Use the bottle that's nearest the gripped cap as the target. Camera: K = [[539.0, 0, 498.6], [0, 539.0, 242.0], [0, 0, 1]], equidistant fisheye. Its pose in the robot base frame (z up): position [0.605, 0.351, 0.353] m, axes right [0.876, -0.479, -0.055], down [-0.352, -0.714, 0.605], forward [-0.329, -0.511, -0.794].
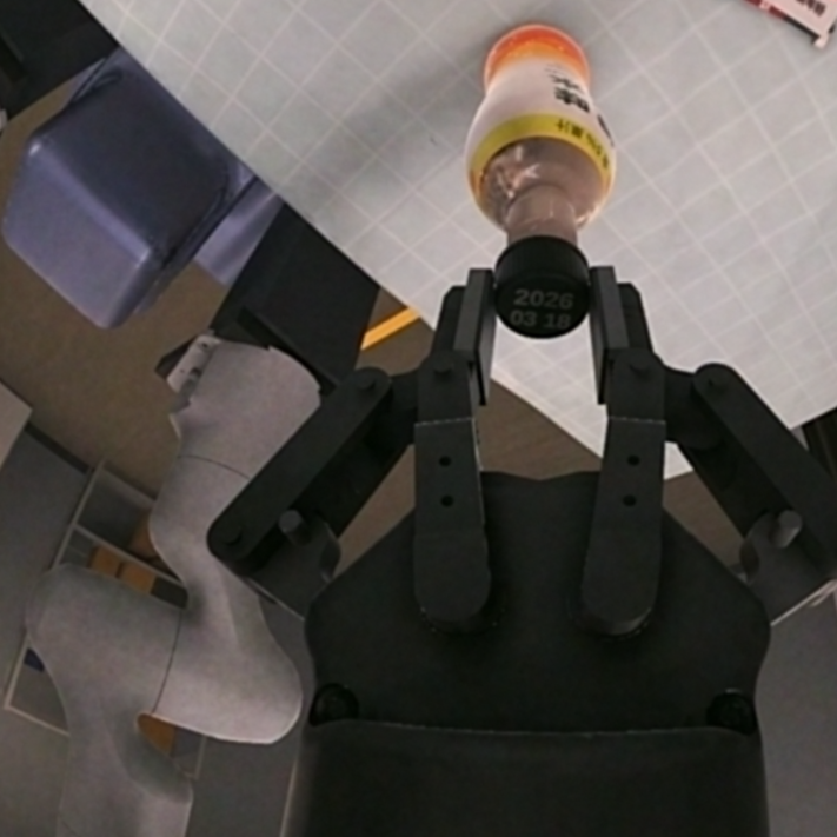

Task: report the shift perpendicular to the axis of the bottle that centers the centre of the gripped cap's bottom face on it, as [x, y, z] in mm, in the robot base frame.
[-1.2, -3.0, 0.0]
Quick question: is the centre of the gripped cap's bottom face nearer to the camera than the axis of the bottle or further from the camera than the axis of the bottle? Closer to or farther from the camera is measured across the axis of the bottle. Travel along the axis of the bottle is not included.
nearer
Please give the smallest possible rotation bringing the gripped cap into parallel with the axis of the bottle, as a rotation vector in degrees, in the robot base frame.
[1, 0, 0]
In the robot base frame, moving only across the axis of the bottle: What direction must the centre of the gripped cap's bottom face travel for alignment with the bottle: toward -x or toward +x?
-x
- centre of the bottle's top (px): (542, 245)
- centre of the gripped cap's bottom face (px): (541, 273)
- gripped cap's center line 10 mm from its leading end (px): (542, 294)
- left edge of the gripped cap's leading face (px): (494, 273)
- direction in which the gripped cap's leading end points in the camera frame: [0.06, -0.60, 0.80]
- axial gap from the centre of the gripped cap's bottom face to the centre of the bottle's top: 18 mm
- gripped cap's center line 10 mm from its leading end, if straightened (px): (542, 294)
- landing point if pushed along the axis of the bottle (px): (541, 238)
